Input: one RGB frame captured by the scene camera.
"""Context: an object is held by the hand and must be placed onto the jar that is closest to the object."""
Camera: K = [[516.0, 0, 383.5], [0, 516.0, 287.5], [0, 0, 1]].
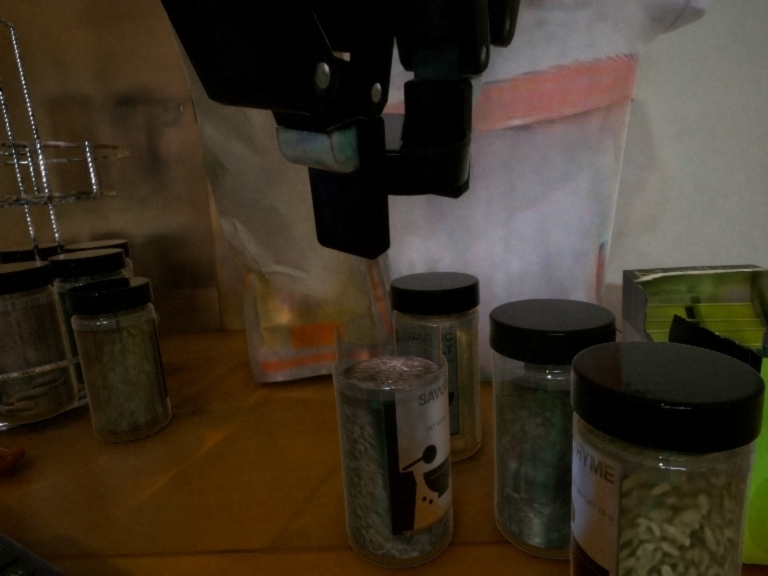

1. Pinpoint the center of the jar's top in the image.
(389, 361)

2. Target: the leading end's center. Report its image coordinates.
(393, 169)

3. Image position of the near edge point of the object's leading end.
(393, 196)

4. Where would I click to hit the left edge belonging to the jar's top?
(332, 364)

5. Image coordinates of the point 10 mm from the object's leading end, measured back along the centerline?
(395, 136)

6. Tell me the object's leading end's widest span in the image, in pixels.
148 px

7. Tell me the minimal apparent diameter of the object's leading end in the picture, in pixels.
47 px

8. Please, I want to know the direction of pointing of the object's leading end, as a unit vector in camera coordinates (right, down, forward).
[-0.05, 0.85, 0.52]

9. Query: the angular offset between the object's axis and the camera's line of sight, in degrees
72°

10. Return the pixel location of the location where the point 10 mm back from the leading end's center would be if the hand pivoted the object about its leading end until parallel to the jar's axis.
(391, 135)

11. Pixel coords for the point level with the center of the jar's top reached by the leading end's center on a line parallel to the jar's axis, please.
(405, 384)

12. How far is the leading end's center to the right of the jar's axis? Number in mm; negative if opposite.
5.3

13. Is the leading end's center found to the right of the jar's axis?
yes

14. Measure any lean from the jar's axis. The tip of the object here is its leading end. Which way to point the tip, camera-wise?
Toward the camera.

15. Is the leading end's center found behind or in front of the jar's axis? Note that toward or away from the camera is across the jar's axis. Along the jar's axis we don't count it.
in front

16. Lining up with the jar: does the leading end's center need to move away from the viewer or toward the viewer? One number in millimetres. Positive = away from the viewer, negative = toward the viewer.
22.5
